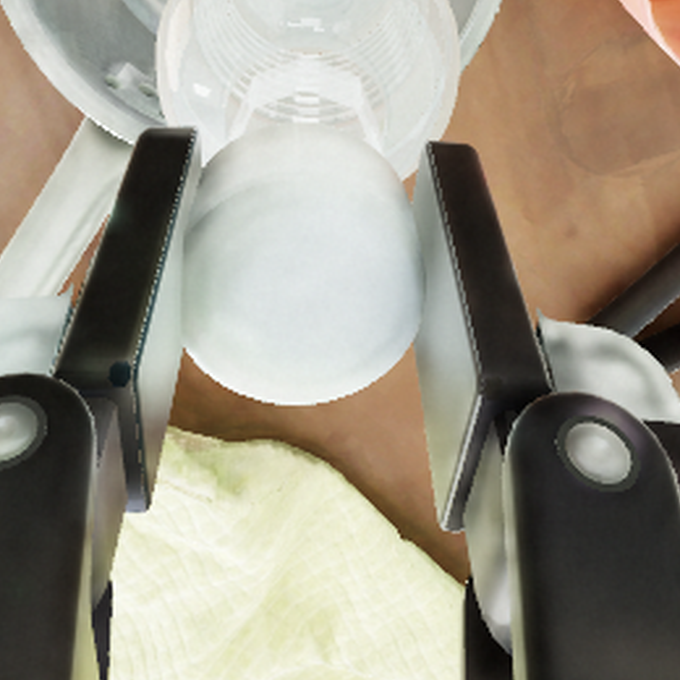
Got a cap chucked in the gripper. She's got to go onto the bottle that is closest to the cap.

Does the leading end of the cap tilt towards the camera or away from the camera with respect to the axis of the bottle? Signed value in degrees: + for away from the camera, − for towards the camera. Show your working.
If it were straight, the cap would be seen about 28° from end-on
It's seen about 27° from end-on
Its back end leans 28 - 27 = 1° towards the camera, so its leading end points away from the camera
=> 1

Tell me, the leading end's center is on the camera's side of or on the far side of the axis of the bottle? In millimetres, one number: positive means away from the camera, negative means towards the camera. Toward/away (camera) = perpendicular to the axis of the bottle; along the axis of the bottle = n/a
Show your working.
Leading end at (298, 228), bottle at (304, 156)
Gap along the axis ≈ 19.9 mm
Pushed straight on, it lands at (301, 166)
Its miss has a component of 9.5 px away from the camera
Scale that way ≈ 5.97 px/mm
Offset = 9.5 / 5.97 = 1.6 mm
=> 1.6
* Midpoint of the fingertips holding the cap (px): (301, 190)
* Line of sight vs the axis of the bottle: 23°
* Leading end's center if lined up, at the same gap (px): (301, 217)
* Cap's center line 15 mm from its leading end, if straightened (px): (294, 292)
